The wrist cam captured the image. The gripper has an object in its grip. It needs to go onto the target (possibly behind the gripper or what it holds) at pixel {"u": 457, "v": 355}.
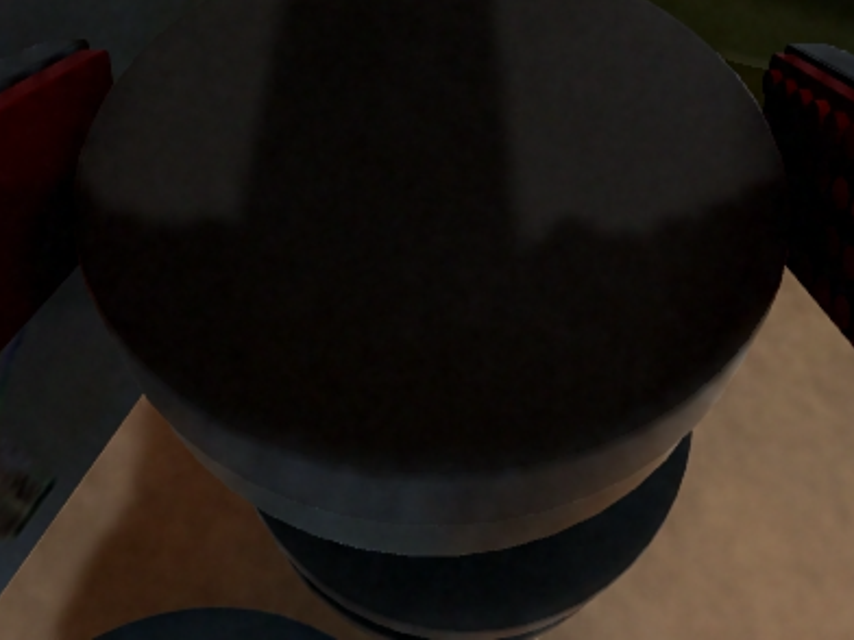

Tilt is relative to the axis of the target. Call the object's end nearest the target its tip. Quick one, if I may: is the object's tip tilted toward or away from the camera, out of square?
Toward
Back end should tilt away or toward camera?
toward
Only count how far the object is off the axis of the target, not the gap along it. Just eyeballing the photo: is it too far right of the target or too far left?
It's too far left.
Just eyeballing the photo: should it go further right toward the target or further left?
It should go further right.
